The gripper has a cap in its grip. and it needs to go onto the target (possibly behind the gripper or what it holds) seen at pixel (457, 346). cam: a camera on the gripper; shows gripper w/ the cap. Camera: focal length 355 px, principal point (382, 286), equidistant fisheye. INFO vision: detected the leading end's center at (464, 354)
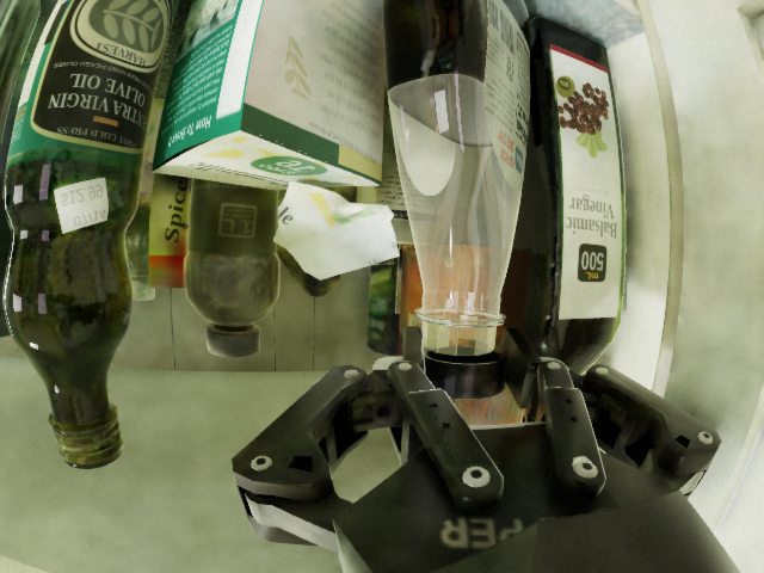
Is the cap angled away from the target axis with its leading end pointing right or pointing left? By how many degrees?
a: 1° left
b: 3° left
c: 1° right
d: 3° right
b

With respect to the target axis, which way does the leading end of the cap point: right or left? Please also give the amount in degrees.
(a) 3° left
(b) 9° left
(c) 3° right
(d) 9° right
a

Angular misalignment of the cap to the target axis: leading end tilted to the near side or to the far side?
far side

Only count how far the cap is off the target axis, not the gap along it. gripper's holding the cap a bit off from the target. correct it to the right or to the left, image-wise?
to the left

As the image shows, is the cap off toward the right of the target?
Yes
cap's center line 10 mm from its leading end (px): (463, 375)
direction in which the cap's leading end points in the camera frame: [0.01, -1.00, -0.03]
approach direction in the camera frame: [0.05, -0.99, -0.09]
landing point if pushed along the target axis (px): (464, 346)
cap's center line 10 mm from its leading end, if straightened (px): (462, 374)
